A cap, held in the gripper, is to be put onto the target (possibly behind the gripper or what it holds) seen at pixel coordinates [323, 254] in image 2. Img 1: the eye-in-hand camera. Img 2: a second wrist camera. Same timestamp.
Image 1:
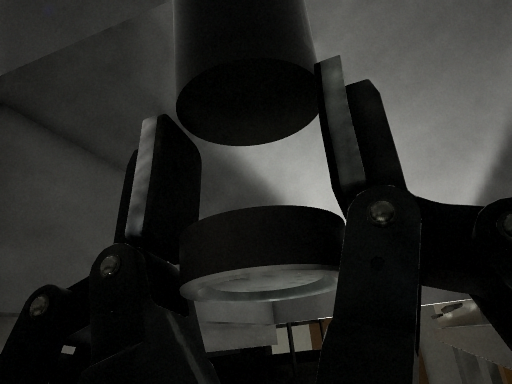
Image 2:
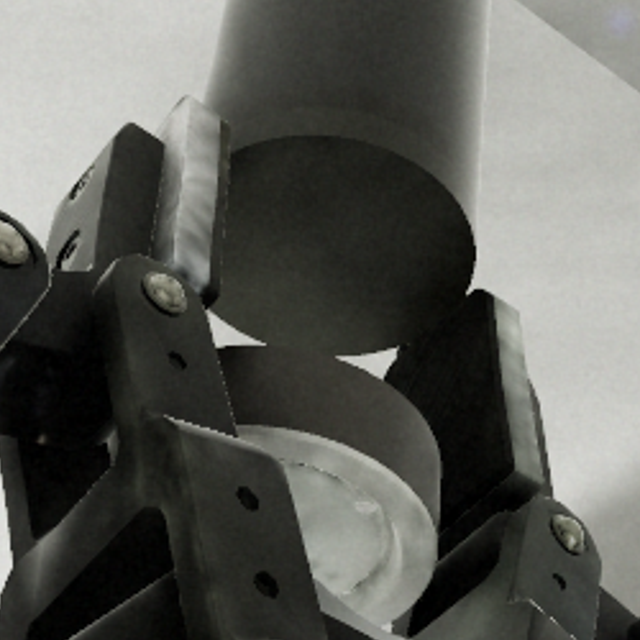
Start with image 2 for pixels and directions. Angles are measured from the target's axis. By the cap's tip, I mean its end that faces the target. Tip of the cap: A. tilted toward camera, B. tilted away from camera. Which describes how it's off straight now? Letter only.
B
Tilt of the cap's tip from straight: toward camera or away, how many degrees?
Away, 2°
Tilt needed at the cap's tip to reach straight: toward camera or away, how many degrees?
Toward, 2°
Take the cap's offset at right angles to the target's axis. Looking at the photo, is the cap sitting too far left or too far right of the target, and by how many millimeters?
Too far left, 3 mm
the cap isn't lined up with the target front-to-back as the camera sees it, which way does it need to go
forward, toward the camera
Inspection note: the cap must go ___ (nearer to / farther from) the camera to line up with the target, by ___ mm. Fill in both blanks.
Nearer to, 2 mm
